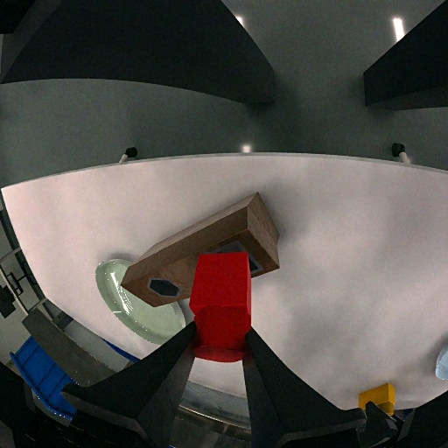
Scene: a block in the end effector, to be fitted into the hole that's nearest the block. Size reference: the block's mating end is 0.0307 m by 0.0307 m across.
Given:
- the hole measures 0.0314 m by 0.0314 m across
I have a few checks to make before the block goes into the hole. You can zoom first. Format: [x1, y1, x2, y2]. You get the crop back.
[120, 170, 340, 390]
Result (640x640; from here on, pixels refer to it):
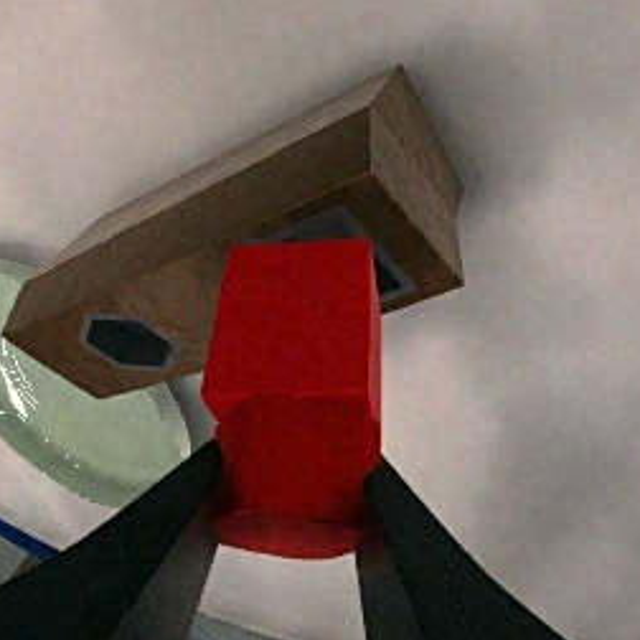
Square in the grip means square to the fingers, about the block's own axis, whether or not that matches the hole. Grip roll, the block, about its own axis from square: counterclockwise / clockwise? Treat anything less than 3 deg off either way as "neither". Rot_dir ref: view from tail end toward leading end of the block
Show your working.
Across its leading end, its midline runs from (244, 289) to (376, 282)
Square in the fingers, that would run from (242, 280) to (376, 290)
So it's rolled about 12° counterclockwise
Final answer: counterclockwise
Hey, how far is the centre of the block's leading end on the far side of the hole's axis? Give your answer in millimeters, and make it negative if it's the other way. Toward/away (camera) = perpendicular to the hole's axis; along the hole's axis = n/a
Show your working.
Leading end at (309, 286), hole at (320, 274)
Gap along the axis ≈ 13.8 mm
Pushed straight in, it lands at (312, 241)
Its miss has a component of 32.8 px closer to the camera
Scale that way ≈ 2.56 px/mm
Offset = 32.8 / 2.56 = 12.8 mm
Final answer: -12.8
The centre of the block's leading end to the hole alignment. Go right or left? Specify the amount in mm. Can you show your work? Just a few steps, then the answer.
Leading end at (309, 286), hole at (320, 274)
Gap along the axis ≈ 13.8 mm
Pushed straight in, it lands at (312, 241)
Its miss has a component of 9.8 px left
Scale that way ≈ 4.0 px/mm
Offset = 9.8 / 4.0 = 2.4 mm
Final answer: right, 2.4 mm
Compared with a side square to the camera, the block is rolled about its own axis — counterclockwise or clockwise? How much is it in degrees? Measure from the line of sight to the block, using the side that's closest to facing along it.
counterclockwise, 13 deg
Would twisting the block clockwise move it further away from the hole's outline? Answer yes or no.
Yes
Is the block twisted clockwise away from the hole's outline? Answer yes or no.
Yes
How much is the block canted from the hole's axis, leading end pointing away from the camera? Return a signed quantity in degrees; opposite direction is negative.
0
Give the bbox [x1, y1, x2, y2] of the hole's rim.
[234, 216, 403, 321]
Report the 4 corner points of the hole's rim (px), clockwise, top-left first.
(234, 260), (337, 216), (403, 287), (305, 321)
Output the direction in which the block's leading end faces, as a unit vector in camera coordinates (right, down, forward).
[0.07, -0.65, 0.76]
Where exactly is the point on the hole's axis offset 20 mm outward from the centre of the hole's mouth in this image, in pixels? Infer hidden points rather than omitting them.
(315, 339)
